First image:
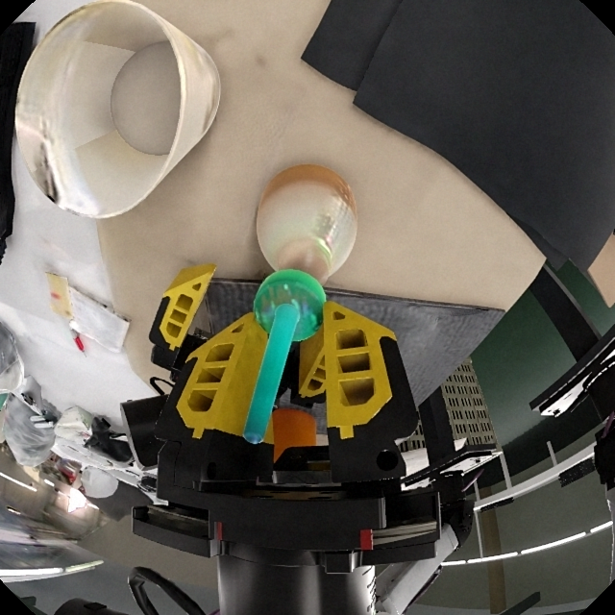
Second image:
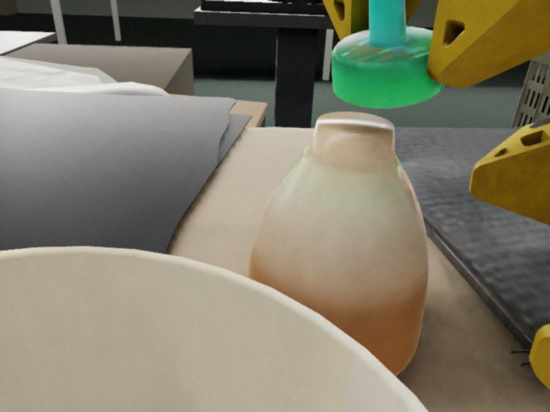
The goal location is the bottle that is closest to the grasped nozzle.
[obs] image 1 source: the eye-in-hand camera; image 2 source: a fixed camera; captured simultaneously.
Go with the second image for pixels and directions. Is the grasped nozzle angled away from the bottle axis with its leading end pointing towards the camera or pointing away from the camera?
Away
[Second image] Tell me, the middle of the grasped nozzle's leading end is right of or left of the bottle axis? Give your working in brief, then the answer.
Leading end at [387, 85], bottle at [355, 123]
Gap along the axis ≈ 12.8 mm
Pushed straight on, it lands at [380, 127]
Its miss has a component of 26.0 px right
Scale that way ≈ 3.28 px/mm
Offset = 26.0 / 3.28 = 7.9 mm
So: Right
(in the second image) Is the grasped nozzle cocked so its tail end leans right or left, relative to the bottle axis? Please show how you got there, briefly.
Leading end at [387, 85]
20 mm back along its center line: [388, 14]
If it were straight, that would be at [399, 11]
The difference has a component of 10.4 px left
At about 3.79 px/mm, that's 10.4 / 3.79 = 2.7 mm
Its tail end leans asin(2.7 / 20) = 8° that way, so its leading end points right
So: Left
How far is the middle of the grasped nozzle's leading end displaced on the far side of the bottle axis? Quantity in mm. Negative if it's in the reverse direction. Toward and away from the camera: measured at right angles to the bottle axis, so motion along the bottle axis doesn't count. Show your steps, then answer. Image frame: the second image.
The second image: leading end at [387, 85], bottle at [355, 123]
The first image: leading end at [292, 300], bottle at [303, 273]
Let g be the gap along the axis, d the offset away from the second image's camera, and s the offset to the right in the second image
s ≈ 7.9 mm
In the second image it looks 11.8 mm out along the axis: 0.95 g + 0.31 d - 0.01 s = 11.8
In the first image it looks -4.8 mm across the axis (right is positive): 0.89 d - 0.46 s = -4.8
Solving: g = 12.9 mm, d = -1.3 mm
So: -1.3
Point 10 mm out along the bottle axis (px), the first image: [303, 286]
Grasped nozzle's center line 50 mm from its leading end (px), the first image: [268, 375]
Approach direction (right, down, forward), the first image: [0.02, -0.68, 0.74]
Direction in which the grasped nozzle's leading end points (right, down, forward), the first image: [0.11, -0.50, 0.86]
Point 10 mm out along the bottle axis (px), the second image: [359, 91]
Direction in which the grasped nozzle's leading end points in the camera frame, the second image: [0.14, 0.79, 0.60]
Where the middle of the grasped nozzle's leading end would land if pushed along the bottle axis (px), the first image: [293, 283]
